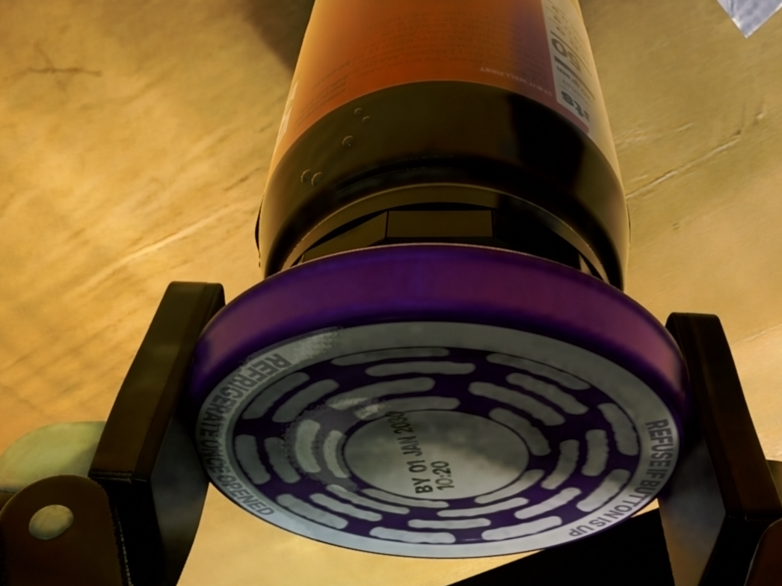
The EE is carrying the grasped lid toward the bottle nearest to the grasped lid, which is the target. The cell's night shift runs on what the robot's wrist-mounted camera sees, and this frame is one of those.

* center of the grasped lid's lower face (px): [437, 405]
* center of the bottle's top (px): [442, 379]
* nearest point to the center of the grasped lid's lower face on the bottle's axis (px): [442, 477]
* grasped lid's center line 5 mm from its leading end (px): [436, 436]

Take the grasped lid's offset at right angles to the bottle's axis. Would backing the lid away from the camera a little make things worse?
No

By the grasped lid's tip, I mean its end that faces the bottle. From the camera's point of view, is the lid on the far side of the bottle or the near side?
The near side
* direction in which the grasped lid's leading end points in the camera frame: [0.02, -0.82, 0.57]
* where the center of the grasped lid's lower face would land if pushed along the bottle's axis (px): [438, 307]

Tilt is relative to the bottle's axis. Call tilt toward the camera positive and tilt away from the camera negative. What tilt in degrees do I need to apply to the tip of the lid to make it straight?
-11.2°

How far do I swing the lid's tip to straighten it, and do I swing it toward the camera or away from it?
11.2°, away from the camera
